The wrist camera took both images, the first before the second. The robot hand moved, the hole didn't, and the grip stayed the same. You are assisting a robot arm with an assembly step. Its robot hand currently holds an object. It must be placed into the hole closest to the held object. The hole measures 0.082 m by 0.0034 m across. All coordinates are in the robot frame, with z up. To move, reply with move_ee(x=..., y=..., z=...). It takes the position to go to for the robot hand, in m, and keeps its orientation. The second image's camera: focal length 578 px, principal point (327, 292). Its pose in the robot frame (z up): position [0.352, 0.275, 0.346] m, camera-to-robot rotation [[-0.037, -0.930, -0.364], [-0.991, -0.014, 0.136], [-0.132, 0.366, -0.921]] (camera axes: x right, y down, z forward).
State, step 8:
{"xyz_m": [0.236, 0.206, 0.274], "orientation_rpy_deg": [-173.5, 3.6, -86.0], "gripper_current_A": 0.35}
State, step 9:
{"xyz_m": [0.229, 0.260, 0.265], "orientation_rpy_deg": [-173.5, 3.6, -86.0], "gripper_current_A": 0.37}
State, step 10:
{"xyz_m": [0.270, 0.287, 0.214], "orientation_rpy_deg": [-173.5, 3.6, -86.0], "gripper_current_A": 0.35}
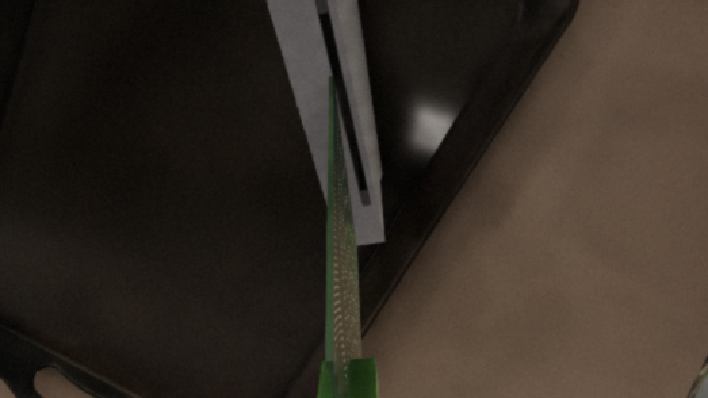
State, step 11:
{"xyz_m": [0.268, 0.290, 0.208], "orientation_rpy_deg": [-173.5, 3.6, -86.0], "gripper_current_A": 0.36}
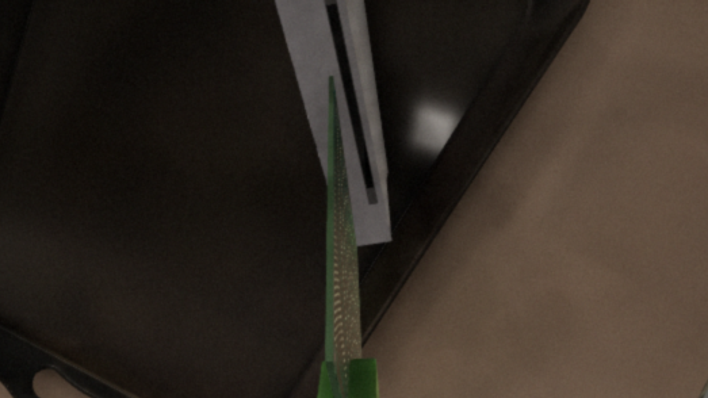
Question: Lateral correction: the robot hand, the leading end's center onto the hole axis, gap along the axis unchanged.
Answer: move_ee(x=0.281, y=0.285, z=0.215)
